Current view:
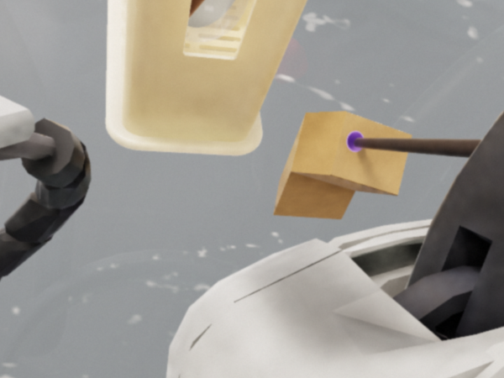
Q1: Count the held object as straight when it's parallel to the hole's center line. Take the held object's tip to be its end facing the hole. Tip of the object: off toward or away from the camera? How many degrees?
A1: Away, 3°
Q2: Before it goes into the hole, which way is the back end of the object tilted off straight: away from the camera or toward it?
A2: The back end is tilted 3° toward the camera.
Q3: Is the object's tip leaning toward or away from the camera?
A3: It's leaning away from the camera.
